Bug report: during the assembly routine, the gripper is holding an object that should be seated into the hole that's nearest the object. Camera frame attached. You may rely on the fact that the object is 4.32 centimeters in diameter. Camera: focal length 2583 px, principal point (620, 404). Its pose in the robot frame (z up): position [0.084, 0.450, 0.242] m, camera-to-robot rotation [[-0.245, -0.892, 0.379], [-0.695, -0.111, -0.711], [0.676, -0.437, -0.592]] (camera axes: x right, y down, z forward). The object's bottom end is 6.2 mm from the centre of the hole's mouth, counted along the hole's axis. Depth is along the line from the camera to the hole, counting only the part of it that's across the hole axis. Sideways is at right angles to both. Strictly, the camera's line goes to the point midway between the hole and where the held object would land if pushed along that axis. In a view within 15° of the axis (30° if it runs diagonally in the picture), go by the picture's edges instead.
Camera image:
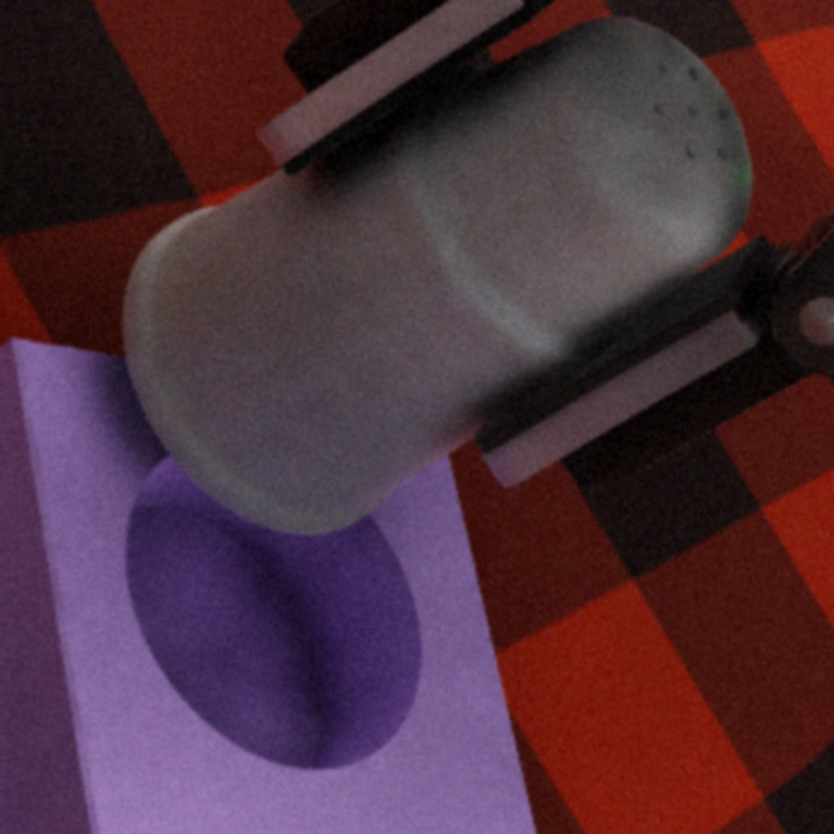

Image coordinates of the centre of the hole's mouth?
(279, 599)
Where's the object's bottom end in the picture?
(262, 374)
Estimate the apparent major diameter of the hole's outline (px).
361
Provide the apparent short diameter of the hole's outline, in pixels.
259
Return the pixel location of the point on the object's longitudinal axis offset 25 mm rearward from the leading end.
(397, 293)
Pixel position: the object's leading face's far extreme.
(357, 313)
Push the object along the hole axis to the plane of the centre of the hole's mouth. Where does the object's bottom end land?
(232, 396)
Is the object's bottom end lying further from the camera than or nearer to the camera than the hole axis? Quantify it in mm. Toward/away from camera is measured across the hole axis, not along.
13.9 mm further
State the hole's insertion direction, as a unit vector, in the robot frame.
[0.00, 0.00, -1.00]
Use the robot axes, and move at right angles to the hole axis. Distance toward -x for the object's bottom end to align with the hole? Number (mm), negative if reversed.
+27.4
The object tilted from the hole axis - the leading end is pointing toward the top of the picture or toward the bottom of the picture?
up
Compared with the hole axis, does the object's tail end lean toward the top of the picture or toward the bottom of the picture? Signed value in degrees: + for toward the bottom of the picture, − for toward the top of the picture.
+4.1
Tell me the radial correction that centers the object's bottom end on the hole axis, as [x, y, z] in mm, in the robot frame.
[-27.4, -0.7, 0.0]
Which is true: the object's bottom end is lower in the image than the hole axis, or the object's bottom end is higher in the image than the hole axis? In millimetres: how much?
23.6 mm higher
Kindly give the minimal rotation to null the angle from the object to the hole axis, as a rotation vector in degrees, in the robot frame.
[-2, 3, 0]
